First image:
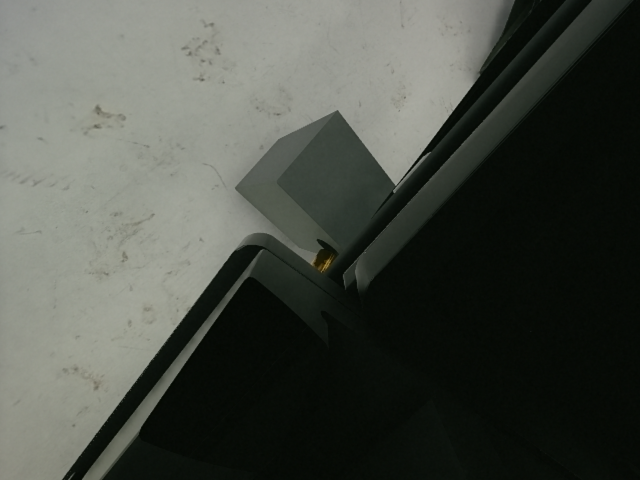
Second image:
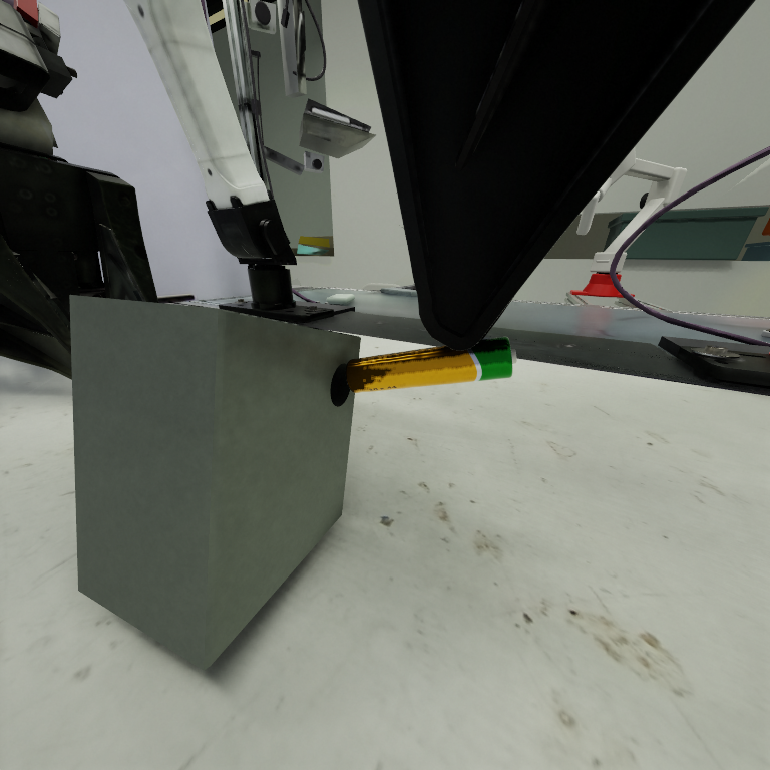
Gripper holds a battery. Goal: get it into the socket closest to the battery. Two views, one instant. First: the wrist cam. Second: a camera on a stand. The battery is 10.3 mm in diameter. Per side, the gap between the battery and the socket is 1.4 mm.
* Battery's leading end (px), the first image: (329, 255)
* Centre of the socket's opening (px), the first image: (328, 247)
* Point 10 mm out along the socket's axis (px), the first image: (314, 265)
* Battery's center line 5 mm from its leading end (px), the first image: (324, 264)
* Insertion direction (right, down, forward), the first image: [0.59, -0.77, 0.23]
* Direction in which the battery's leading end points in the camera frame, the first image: [0.47, -0.75, 0.46]
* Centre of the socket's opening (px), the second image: (341, 385)
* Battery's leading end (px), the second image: (352, 376)
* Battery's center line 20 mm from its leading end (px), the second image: (418, 368)
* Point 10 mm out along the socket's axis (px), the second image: (372, 390)
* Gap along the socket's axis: 2.7 mm
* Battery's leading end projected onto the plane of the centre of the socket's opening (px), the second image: (344, 375)
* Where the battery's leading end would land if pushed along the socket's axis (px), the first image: (333, 250)
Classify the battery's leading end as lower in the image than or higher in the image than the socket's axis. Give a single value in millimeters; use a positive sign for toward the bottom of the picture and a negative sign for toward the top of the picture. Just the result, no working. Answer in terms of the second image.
-3.1
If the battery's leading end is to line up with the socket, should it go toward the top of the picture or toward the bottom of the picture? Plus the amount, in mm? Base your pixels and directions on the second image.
3.1 mm down
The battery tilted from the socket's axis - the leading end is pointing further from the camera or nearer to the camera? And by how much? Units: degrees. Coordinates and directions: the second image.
4° further
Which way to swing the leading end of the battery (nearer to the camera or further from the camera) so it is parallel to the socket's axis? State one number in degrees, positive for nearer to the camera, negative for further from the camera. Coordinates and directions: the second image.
4
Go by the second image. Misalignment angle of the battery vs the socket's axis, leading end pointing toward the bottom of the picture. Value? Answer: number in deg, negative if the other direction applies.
14
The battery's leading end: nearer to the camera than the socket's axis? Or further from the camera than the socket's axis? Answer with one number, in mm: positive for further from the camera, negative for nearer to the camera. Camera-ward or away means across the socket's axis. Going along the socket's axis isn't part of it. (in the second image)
0.9
